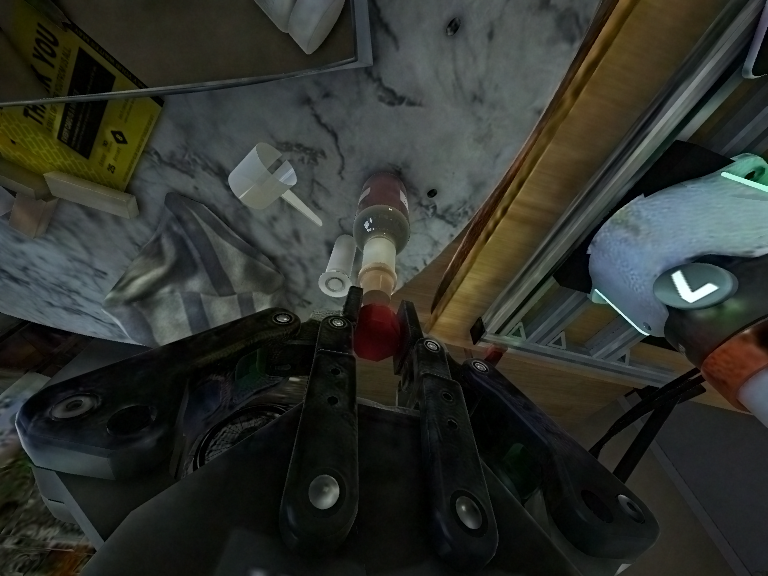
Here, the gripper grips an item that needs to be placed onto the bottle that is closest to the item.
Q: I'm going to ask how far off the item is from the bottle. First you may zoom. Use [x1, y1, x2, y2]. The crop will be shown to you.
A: [340, 250, 460, 370]
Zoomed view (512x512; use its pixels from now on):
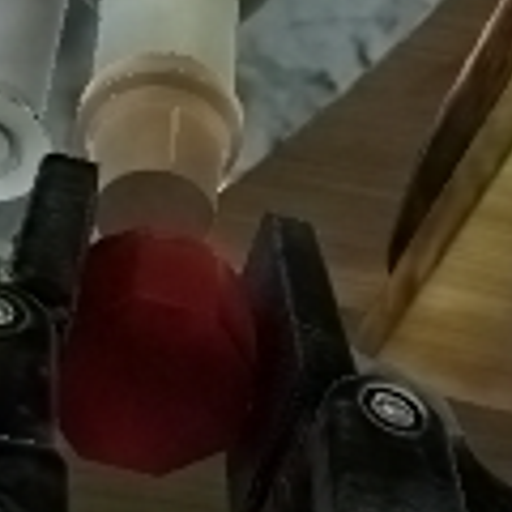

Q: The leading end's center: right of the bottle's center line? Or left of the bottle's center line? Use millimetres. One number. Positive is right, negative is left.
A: 0.6

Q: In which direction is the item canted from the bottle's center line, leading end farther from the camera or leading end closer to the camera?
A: farther

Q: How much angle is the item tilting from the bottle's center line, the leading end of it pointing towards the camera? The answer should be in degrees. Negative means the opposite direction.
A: -14

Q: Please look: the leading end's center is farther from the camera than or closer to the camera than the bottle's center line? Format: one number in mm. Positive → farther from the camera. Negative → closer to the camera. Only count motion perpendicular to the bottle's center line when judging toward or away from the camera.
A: -8.7

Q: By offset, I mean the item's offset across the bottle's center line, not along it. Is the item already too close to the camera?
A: Yes

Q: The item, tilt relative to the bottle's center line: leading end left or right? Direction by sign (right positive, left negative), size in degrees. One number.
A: -1
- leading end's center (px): x=150, y=314
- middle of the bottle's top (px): x=152, y=216
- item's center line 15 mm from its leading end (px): x=146, y=392
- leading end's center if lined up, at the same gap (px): x=141, y=360
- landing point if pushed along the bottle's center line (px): x=160, y=171
